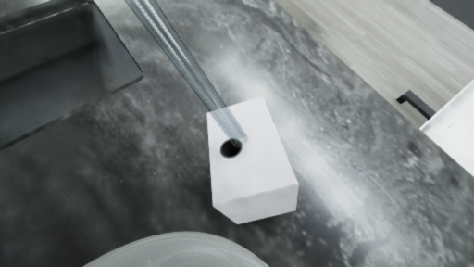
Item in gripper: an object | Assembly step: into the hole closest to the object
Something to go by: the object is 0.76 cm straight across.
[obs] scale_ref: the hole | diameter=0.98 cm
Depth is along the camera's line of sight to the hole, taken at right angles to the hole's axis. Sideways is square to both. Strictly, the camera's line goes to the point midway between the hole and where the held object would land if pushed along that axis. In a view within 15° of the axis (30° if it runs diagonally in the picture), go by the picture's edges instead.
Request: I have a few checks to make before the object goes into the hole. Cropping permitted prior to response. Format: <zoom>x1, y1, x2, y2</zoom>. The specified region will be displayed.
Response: <zoom>200, 80, 300, 180</zoom>
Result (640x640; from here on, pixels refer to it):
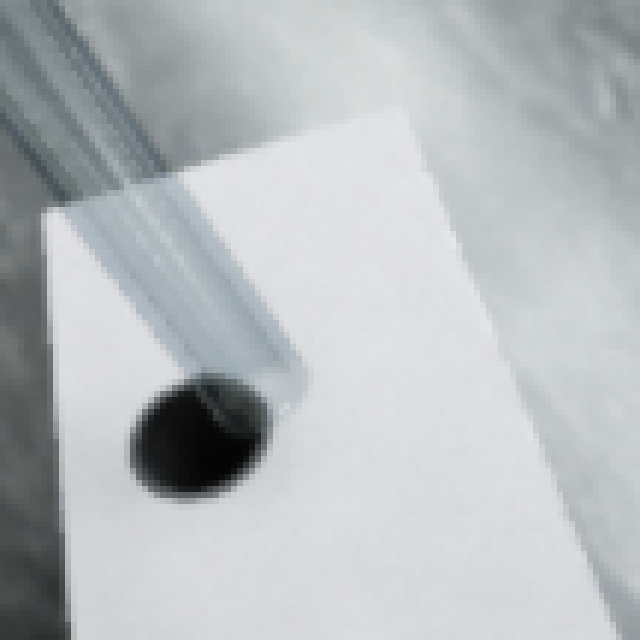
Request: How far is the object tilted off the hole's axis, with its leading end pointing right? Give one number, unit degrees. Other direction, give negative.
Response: 10
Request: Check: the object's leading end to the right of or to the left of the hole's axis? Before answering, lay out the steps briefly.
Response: Leading end at (267, 398), hole at (198, 435)
Gap along the axis ≈ 3.8 mm
Pushed straight in, it lands at (278, 426)
Its miss has a component of 76.4 px right
Scale that way ≈ 12.99 px/mm
Offset = 76.4 / 12.99 = 5.9 mm
Answer: right
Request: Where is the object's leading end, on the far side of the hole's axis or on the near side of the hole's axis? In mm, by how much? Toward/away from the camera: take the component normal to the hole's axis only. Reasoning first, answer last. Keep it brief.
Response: Leading end at (267, 398), hole at (198, 435)
Gap along the axis ≈ 3.8 mm
Pushed straight in, it lands at (278, 426)
Its miss has a component of 24.3 px to the near side
Scale that way ≈ 10.6 px/mm
Offset = 24.3 / 10.6 = 2.3 mm
Answer: 2.3 mm to the near side
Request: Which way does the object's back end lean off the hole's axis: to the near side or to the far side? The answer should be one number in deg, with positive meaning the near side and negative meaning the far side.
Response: -21
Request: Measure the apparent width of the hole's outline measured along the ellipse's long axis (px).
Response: 127
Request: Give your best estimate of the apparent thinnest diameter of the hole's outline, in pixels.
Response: 102
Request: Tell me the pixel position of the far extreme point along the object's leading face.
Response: (257, 373)
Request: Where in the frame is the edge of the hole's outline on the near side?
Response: (219, 485)
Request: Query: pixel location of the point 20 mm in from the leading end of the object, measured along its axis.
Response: (115, 186)
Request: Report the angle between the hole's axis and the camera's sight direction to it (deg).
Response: 36
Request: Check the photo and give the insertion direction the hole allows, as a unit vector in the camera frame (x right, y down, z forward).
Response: [0.24, 0.59, 0.77]
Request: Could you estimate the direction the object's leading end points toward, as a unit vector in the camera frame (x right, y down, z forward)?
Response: [0.50, 0.71, 0.49]
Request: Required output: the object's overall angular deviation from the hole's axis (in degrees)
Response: 23
